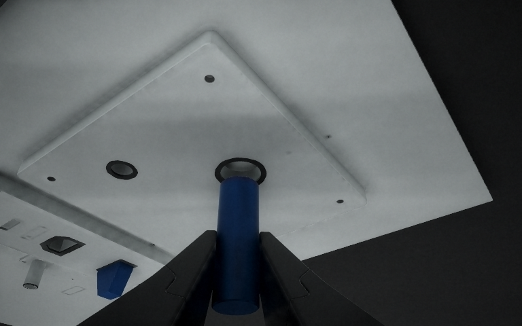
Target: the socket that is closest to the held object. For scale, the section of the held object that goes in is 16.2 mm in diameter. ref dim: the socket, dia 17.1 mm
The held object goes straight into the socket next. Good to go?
Yes. It's lined up and straight, so guide it straight in.
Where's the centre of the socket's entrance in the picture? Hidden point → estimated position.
(240, 173)
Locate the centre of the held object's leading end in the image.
(239, 186)
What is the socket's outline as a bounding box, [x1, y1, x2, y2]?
[220, 161, 261, 185]
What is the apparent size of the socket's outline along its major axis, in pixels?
41 px
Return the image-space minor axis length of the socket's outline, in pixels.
24 px
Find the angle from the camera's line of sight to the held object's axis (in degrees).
56°
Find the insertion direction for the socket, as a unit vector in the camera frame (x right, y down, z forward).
[-0.01, -0.78, 0.62]
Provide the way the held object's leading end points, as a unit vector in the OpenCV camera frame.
[-0.01, -0.79, 0.61]
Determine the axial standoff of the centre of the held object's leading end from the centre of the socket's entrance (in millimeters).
6.4 mm
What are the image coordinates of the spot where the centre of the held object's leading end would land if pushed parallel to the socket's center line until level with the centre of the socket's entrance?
(239, 174)
